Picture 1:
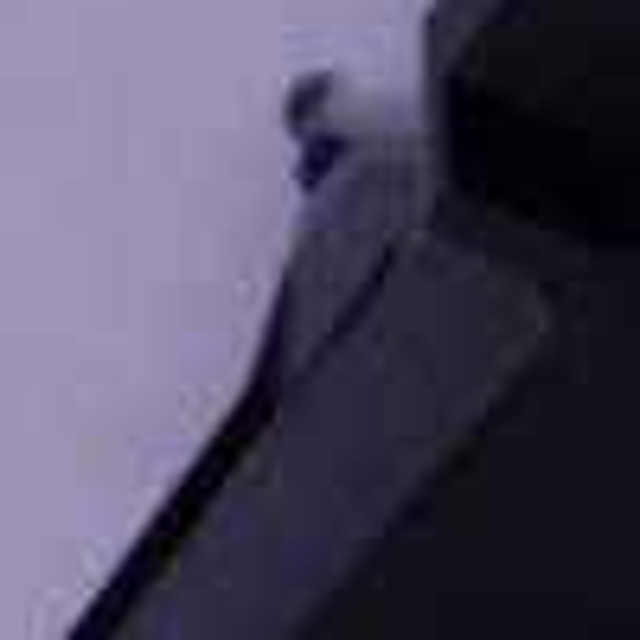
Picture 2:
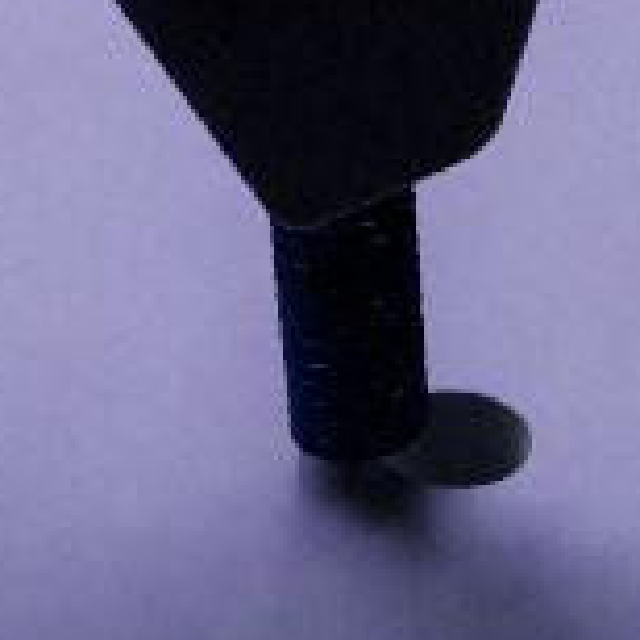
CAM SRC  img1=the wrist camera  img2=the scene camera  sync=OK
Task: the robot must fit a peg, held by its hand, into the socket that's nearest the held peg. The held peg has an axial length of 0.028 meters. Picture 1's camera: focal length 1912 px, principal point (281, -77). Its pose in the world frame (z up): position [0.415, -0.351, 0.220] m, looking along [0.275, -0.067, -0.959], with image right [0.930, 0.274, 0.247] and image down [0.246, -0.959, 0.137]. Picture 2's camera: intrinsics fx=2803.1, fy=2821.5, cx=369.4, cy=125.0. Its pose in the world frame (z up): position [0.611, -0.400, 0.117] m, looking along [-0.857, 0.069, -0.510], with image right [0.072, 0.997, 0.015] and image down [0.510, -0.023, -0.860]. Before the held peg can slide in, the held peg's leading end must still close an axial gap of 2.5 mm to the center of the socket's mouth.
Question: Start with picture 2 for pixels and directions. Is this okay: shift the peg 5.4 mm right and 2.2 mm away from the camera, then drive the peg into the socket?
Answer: No. Swing the peg's rear end 4° right, pivoting on its leading end. Then make that move, and slide it straight in.
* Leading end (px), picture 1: (329, 167)
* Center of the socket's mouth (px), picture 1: (323, 111)
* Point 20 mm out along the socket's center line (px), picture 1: (376, 156)
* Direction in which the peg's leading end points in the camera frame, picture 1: [-0.23, -0.21, 0.95]
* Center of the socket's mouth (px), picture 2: (453, 437)
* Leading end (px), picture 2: (359, 422)
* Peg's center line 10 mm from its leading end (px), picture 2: (347, 273)
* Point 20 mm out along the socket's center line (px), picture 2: (465, 134)
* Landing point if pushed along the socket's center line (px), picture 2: (358, 458)
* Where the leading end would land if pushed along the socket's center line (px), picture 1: (323, 161)
